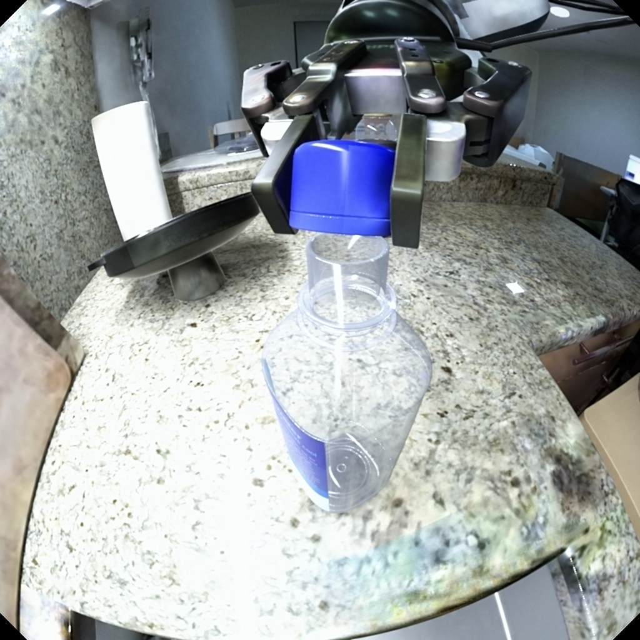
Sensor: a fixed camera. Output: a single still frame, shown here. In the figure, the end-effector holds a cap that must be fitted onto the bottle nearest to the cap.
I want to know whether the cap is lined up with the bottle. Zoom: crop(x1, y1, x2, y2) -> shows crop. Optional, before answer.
crop(240, 120, 460, 340)
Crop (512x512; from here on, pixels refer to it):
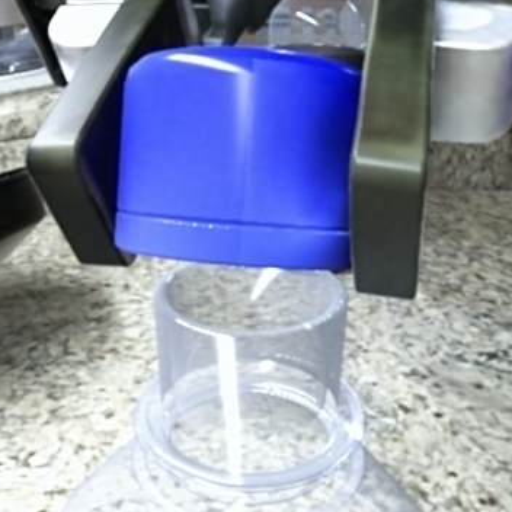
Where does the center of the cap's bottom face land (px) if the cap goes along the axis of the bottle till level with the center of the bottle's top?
(241, 294)
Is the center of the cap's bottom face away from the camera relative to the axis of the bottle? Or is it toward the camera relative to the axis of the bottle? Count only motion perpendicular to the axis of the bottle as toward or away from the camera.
Toward
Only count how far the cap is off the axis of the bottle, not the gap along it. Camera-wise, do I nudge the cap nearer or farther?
farther
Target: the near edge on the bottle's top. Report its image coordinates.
(251, 338)
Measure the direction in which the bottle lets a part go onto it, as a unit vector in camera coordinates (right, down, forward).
[0.04, 0.76, 0.65]
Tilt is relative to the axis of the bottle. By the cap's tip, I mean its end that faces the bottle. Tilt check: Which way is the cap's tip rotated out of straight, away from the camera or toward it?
The tip is rotated 17° toward the camera.
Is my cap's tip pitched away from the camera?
No.
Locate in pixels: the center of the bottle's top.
(250, 289)
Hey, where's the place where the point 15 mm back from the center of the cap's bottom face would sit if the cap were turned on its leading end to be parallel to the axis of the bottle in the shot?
(240, 133)
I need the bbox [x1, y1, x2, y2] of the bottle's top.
[152, 252, 349, 338]
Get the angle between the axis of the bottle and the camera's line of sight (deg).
64°
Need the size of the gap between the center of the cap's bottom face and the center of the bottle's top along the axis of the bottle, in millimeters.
6 mm
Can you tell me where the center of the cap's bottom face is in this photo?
(241, 251)
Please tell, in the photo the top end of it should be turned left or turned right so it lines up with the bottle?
left
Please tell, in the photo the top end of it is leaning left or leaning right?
right
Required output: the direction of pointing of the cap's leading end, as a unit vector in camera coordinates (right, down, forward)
[-0.05, 0.91, 0.41]
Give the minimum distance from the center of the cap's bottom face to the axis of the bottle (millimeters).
2 mm
